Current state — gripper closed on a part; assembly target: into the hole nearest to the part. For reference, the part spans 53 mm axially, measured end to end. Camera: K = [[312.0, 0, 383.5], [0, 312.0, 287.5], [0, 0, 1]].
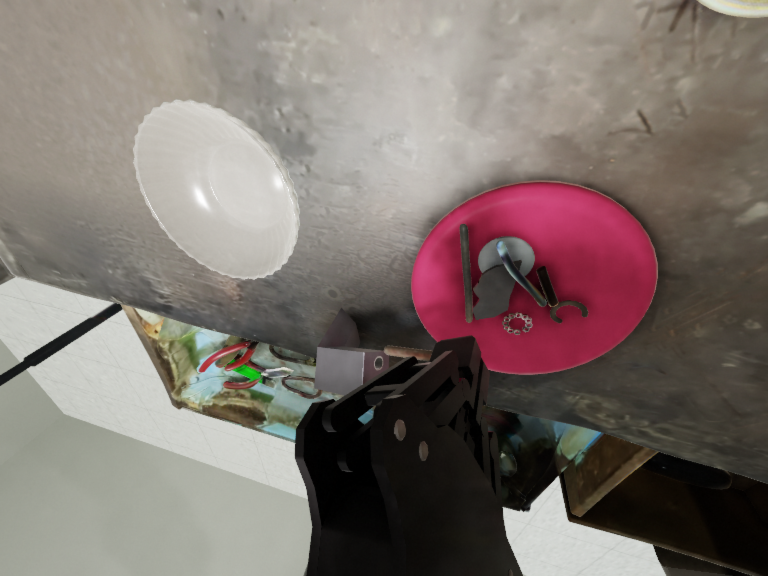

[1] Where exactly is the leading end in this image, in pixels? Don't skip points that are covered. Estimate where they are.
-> (385, 349)
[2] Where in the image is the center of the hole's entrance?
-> (378, 363)
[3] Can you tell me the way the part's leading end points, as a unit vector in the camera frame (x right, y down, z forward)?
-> [-0.70, 0.05, 0.71]
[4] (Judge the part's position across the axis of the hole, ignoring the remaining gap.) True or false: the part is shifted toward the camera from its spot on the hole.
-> True
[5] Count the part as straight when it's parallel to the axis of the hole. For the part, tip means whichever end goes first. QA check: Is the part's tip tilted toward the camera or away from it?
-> The tip is tilted 8.1° away from the camera.
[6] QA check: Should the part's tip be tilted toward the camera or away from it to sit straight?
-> The tip should be tilted 8.1° toward the camera.
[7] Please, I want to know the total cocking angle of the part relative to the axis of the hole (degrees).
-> 8.2°
